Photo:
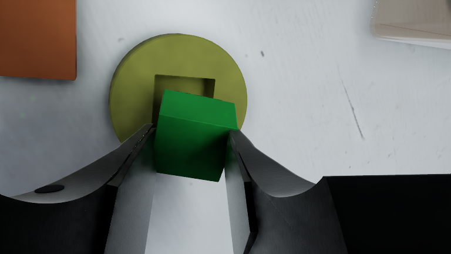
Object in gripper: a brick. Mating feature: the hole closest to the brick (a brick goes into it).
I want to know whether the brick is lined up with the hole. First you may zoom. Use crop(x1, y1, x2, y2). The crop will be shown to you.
crop(140, 40, 280, 180)
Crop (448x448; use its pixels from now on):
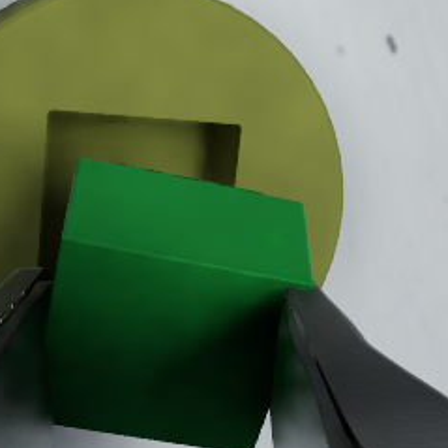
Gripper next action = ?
Tilt the brick's back end 16° right and 20° up in the image, pivoting on its leading end. Turn it 4° counterclockwise, as seen from its back end. Then guide it straight in.
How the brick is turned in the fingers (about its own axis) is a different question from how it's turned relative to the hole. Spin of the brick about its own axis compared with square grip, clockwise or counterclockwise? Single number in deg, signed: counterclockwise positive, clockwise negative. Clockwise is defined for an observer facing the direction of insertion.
-13
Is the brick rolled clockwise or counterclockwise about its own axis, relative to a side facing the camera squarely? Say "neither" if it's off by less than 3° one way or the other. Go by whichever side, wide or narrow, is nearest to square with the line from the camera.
clockwise
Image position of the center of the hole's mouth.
[139, 214]
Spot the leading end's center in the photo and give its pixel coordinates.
[171, 249]
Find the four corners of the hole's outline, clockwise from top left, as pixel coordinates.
[48, 109], [241, 124], [221, 308], [35, 305]
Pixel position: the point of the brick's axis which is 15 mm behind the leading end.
[167, 313]
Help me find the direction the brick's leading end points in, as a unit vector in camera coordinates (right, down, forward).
[-0.04, -0.61, 0.79]
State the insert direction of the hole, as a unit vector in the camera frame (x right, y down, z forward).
[-0.34, -0.29, 0.90]
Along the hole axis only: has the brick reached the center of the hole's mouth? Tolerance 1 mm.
no
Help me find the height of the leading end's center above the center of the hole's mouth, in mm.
23 mm
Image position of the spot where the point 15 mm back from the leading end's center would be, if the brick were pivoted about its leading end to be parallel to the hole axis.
[198, 278]
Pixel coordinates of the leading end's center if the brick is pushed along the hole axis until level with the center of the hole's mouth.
[138, 214]
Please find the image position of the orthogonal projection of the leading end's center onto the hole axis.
[172, 249]
